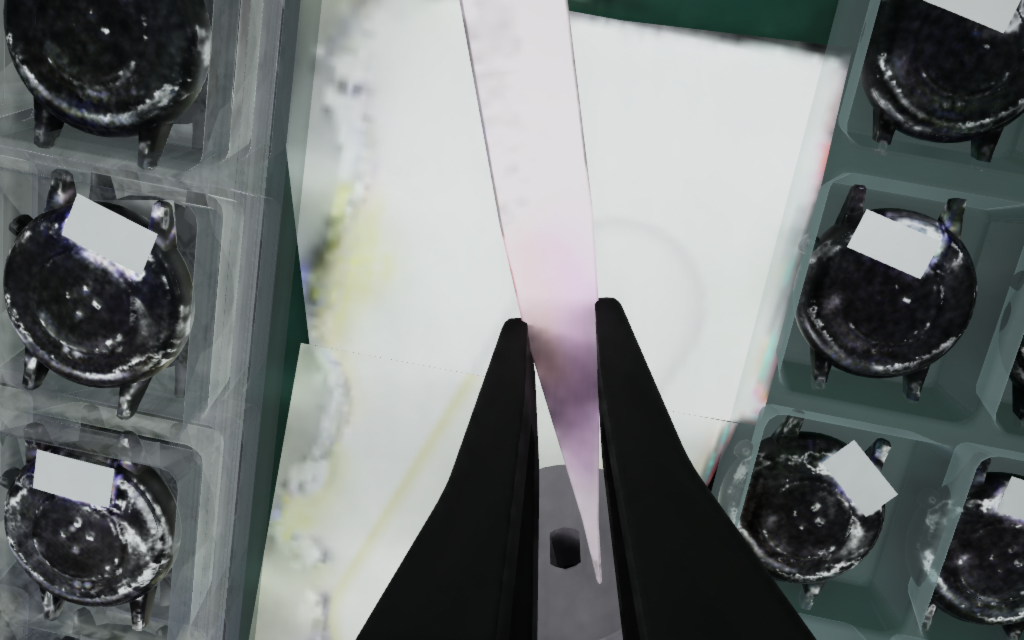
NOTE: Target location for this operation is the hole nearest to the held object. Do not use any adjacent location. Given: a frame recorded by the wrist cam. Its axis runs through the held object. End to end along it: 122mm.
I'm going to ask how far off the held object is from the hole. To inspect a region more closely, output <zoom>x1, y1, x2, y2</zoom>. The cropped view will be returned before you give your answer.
<zoom>470, 450, 660, 640</zoom>
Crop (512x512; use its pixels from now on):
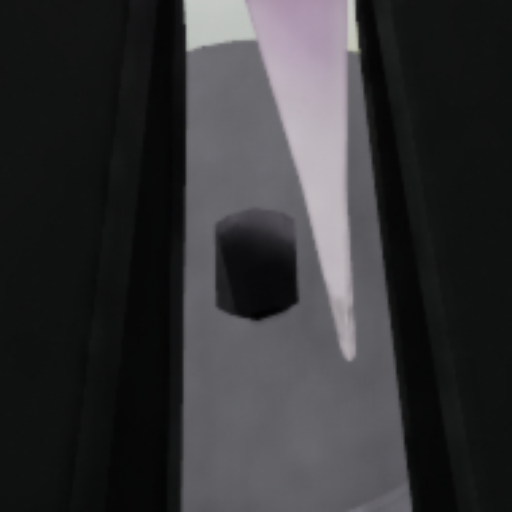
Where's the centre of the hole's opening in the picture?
x=255, y=263
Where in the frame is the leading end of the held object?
x=347, y=324
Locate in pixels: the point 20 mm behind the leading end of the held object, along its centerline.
x=325, y=176
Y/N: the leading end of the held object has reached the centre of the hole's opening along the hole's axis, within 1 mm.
No
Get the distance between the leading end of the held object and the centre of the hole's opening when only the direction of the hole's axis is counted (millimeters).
10 mm
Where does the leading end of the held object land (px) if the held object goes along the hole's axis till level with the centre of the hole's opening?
x=356, y=380
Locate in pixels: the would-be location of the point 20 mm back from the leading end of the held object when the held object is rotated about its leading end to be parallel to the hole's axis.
x=325, y=192
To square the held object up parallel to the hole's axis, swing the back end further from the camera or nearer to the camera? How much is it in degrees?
Nearer, 3.6°
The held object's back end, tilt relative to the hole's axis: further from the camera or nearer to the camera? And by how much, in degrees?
Further, 3.6°
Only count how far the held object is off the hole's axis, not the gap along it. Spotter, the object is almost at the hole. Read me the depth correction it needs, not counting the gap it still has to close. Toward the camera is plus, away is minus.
-11 mm
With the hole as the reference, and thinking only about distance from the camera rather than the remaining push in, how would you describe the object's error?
Closer to the camera than the target
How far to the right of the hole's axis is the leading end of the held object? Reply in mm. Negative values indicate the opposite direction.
6
